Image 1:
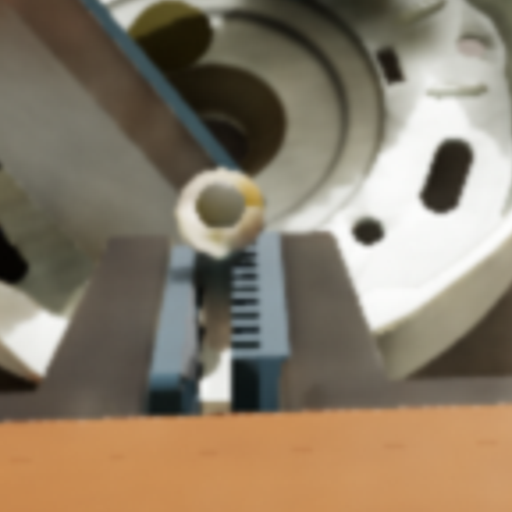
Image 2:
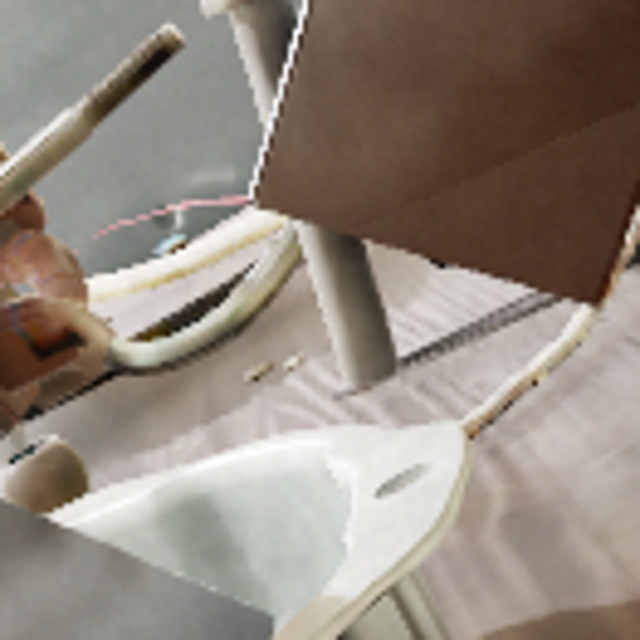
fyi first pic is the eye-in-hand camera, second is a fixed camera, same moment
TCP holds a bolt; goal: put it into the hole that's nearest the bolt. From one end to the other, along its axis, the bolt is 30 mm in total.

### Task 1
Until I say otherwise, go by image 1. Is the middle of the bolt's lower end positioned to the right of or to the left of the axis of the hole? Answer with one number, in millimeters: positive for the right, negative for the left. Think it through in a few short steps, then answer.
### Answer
Leading end at (223, 332), hole at (197, 358)
Gap along the axis ≈ 6.8 mm
Pushed straight in, it lands at (224, 370)
Its miss has a component of 26.5 px to the right
Scale that way ≈ 10.23 px/mm
Offset = 26.5 / 10.23 = 2.6 mm
Answer: 2.6
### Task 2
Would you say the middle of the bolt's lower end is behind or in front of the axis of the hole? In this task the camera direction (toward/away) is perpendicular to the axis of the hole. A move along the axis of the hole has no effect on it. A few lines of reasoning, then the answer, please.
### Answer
Image 1: leading end at (223, 332), hole at (197, 358)
Image 2: leading end at (375, 379), hole at (403, 480)
Let g be the gap along the axis, d the offset away from image 1's camera, and s the offset to the right in image 1
s ≈ 2.6 mm
In image 1 it looks 2.2 mm out along the axis: 0.52 g + 0.86 d - 0.01 s = 2.2
In image 2 it looks 7.2 mm out along the axis: 0.97 g + 0.03 d + 0.25 s = 7.2
Solving: g = 6.8 mm, d = -1.5 mm
Answer: in front
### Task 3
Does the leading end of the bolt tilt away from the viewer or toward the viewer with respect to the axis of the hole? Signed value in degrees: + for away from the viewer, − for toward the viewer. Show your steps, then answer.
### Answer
If it were straight, the bolt would be seen about 32° from end-on
It's seen about 19° from end-on
Its top leans 32 - 19 = 13° toward the viewer, so its leading end points away from the viewer
Answer: 13
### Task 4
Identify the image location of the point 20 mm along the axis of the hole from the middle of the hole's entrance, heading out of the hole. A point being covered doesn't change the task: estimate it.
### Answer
(192, 239)
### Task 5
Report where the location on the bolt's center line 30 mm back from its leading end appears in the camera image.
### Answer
(220, 206)
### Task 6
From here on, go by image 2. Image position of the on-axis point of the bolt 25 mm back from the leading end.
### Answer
(268, 35)
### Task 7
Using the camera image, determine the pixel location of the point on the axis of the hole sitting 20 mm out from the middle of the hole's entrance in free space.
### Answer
(261, 237)
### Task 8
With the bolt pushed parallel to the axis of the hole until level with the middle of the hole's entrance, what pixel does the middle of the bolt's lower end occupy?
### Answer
(422, 460)
